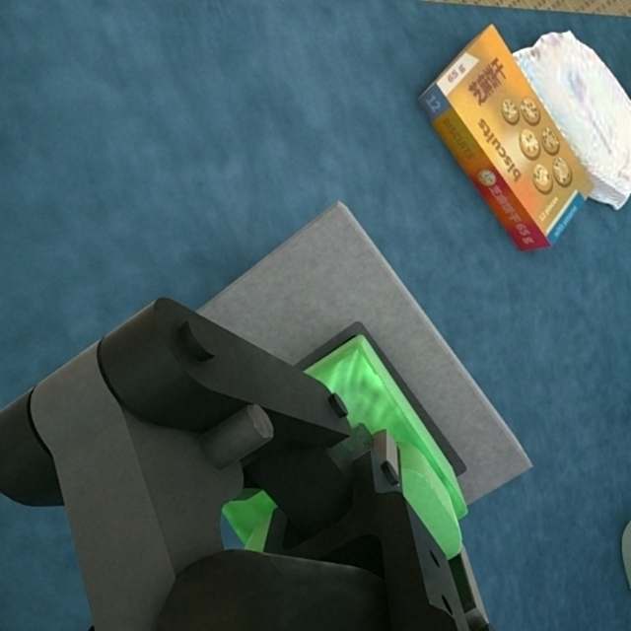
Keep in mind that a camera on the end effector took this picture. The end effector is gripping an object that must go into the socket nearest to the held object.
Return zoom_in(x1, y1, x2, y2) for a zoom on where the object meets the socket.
zoom_in(190, 250, 570, 630)
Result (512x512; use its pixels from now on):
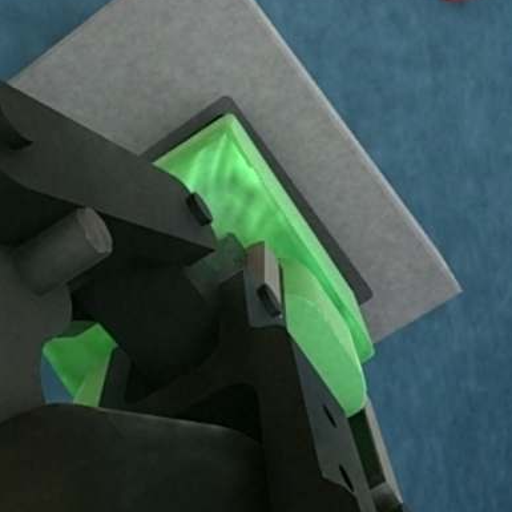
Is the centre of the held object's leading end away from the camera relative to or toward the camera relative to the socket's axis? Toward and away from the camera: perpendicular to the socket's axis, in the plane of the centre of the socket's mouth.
toward
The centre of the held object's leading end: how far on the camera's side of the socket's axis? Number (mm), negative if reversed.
4.2
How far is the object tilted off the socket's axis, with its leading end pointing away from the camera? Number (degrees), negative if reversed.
4
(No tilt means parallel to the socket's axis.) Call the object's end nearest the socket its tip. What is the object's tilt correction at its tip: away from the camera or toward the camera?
The tip needs 4° toward the camera.
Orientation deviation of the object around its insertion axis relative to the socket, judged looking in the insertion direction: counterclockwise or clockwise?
clockwise
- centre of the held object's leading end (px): (194,264)
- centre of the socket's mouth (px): (193,264)
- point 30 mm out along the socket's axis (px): (177,310)
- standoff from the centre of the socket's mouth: 9.5 mm
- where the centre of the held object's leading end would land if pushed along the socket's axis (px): (199,252)
